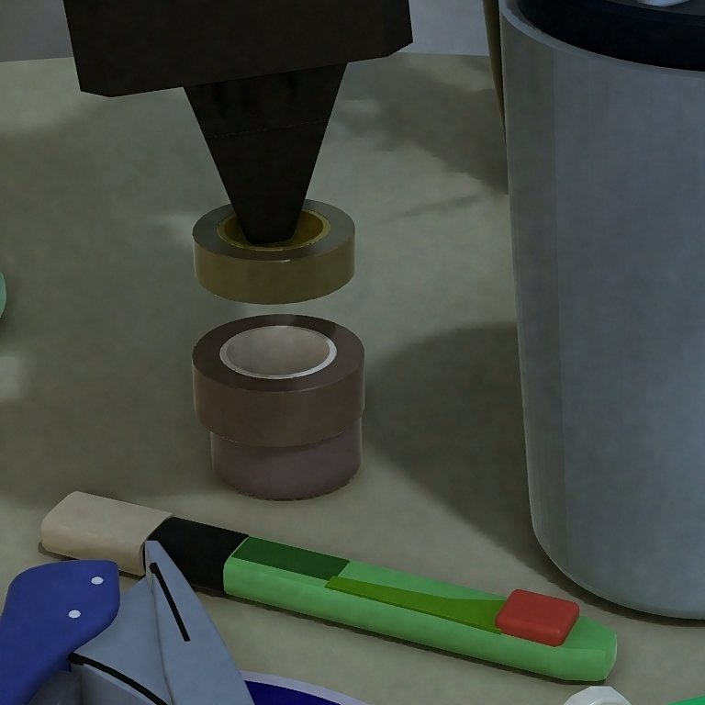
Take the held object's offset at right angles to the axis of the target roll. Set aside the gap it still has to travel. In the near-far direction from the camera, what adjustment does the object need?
Move it nearer the camera.

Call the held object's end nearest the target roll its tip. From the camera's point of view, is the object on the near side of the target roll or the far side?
The far side.
